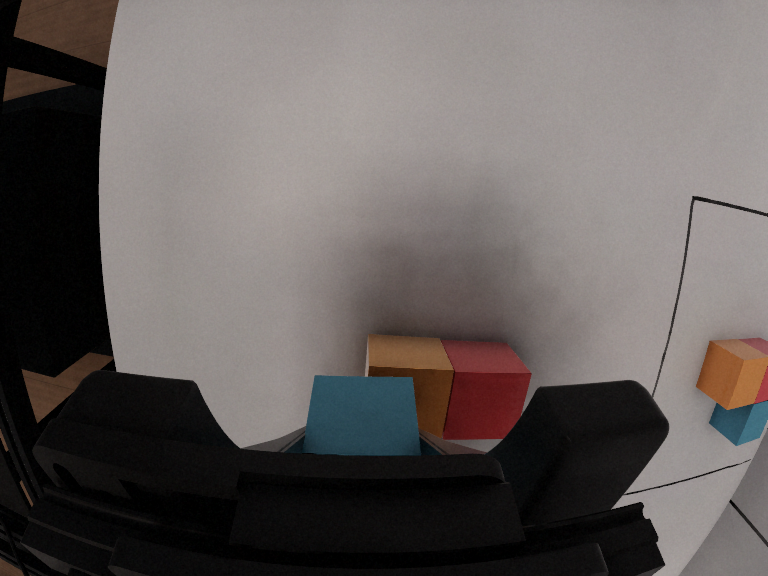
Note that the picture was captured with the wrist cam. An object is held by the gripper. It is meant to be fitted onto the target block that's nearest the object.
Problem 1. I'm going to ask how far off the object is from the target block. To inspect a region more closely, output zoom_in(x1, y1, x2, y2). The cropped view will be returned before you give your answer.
zoom_in(170, 210, 470, 510)
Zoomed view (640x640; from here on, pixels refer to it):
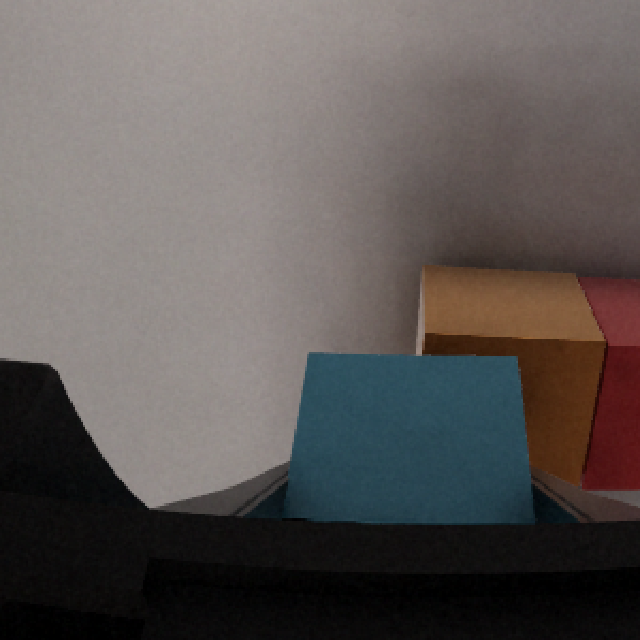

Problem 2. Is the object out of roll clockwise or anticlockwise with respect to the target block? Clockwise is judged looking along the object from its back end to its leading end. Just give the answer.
anticlockwise

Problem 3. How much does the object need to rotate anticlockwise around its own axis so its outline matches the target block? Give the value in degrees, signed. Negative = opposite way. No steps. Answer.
-4

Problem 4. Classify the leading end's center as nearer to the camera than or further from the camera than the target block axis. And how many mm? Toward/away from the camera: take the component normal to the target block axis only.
9 mm nearer

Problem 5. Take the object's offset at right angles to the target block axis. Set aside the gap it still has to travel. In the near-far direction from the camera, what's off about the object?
It's too near the camera.

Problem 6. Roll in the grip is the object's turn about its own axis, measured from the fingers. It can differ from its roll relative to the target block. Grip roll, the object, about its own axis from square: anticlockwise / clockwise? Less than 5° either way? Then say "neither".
neither

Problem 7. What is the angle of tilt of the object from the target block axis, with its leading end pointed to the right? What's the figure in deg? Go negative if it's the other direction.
+2

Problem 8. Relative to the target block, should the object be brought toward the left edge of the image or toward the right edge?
It should be brought toward the right edge.

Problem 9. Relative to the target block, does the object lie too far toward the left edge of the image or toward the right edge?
It lies too far toward the left edge.

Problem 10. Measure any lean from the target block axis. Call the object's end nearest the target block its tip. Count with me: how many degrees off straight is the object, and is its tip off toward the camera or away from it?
14 degrees, toward the camera.

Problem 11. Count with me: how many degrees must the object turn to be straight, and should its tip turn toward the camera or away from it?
14 degrees, away from the camera.

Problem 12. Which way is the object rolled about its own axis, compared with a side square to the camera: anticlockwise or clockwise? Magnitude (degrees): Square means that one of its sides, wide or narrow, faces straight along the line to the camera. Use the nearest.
1° anticlockwise

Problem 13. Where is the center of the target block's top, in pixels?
[506, 415]

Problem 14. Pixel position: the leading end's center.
[412, 425]

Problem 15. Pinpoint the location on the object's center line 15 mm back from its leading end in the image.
[411, 482]

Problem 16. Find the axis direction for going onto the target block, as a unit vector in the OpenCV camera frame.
[-0.04, -0.26, 0.96]

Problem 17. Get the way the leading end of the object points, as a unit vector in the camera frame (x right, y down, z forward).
[-0.02, -0.49, 0.87]

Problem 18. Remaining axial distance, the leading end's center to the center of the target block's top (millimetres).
15 mm

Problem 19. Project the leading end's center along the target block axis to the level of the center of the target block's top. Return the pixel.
[412, 388]

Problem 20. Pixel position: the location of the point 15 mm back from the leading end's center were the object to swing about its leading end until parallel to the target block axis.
[412, 467]
